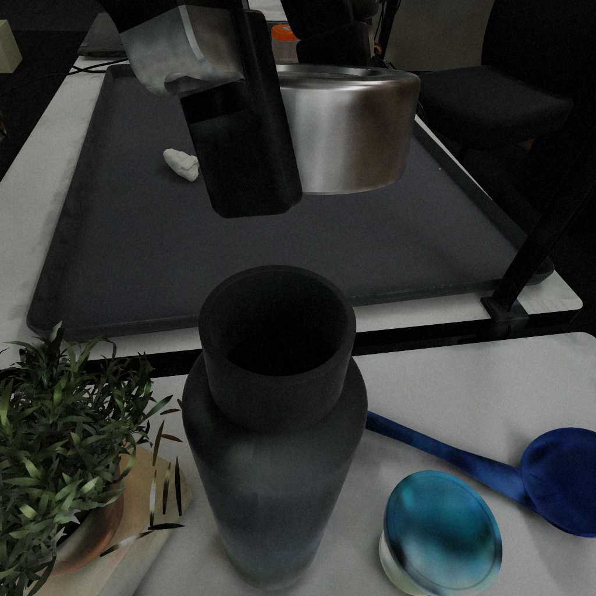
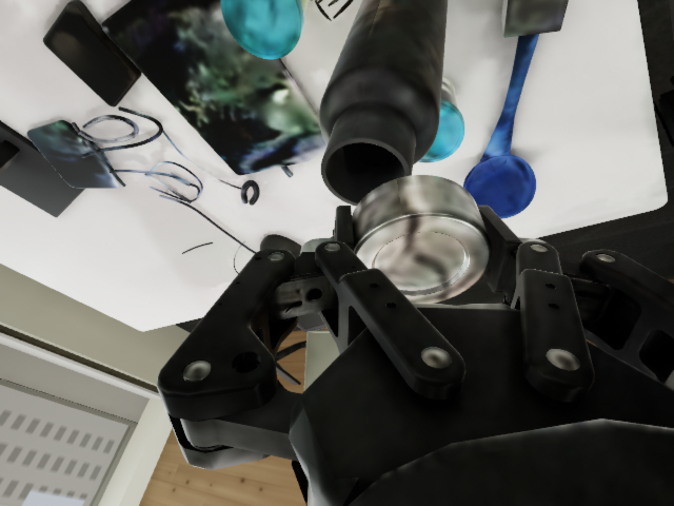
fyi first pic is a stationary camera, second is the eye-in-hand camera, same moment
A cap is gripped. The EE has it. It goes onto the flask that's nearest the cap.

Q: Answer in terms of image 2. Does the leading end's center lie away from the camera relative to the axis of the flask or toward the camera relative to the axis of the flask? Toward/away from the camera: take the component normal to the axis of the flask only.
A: toward
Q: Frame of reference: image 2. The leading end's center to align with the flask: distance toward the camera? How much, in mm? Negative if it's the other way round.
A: -7.9
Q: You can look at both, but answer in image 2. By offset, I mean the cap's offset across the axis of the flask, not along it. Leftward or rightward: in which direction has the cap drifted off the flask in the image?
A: Rightward
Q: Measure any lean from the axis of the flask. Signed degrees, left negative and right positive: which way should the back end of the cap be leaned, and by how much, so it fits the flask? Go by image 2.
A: -11°
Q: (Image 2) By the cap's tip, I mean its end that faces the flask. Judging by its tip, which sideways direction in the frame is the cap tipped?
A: Left
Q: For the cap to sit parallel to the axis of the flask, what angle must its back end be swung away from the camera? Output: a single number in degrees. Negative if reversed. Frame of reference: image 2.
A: +8
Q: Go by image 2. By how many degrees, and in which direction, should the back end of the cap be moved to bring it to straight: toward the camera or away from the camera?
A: 8°, away from the camera
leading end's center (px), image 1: [305, 163]
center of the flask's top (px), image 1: [278, 316]
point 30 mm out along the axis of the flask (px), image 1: [280, 238]
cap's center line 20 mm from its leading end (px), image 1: [308, 84]
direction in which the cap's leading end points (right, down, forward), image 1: [-0.03, 0.83, 0.55]
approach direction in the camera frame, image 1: [-0.05, 0.69, 0.72]
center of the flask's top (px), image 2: [364, 176]
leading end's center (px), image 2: [412, 227]
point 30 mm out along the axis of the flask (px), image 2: [355, 218]
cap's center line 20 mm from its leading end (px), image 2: [418, 260]
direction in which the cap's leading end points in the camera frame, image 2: [0.01, -0.73, 0.69]
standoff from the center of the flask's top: 36.6 mm
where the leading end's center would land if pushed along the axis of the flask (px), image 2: [418, 172]
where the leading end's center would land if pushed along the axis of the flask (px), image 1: [298, 259]
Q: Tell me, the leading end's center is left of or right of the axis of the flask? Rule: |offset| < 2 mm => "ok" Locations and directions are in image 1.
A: right
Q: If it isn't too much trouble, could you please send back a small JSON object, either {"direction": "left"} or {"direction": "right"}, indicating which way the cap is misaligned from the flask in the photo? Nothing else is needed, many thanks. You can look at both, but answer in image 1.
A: {"direction": "right"}
